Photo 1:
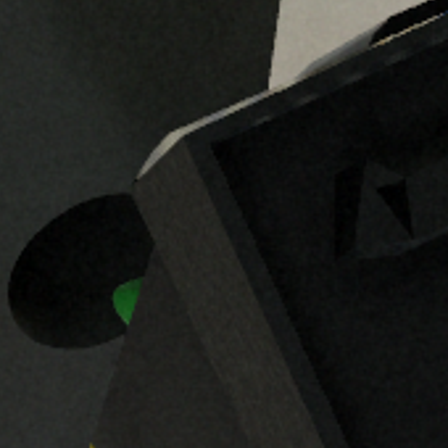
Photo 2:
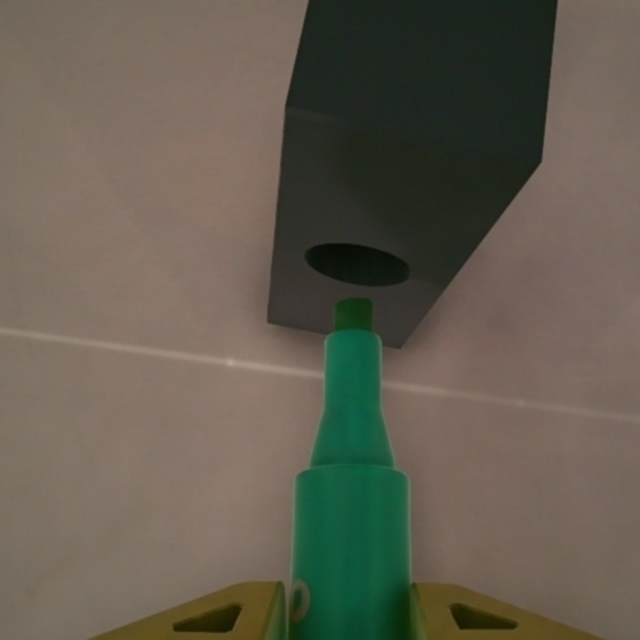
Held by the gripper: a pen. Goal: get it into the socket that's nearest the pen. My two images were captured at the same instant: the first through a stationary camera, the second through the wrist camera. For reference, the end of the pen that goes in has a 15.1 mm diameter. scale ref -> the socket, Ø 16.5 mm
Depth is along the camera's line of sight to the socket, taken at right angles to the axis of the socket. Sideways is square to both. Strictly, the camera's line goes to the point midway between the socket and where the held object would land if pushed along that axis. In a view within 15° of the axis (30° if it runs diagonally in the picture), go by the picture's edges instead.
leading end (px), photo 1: [131, 284]
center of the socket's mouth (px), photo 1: [96, 271]
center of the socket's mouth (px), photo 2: [357, 266]
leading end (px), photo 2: [353, 298]
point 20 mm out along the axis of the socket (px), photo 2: [335, 393]
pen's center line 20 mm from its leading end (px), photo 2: [352, 431]
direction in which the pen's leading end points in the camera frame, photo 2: [0.01, -0.90, 0.43]
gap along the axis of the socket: 6.4 mm
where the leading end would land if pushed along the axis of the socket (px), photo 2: [360, 258]
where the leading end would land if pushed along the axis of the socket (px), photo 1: [100, 240]

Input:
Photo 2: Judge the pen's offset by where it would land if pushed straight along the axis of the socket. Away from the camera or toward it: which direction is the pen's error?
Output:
Toward the camera.

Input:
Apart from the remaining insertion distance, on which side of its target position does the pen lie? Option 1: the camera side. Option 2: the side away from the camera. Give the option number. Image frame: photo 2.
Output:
1

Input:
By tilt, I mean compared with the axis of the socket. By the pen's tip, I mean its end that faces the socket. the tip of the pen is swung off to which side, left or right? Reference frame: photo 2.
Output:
left

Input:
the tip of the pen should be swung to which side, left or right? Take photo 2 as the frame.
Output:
right

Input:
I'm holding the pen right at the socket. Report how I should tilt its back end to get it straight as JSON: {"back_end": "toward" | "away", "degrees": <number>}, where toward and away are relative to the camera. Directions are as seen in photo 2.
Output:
{"back_end": "away", "degrees": 7}

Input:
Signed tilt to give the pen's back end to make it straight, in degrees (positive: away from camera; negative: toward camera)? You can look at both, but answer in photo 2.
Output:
+7°

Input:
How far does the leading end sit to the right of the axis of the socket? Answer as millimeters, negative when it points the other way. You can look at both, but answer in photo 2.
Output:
+0.3
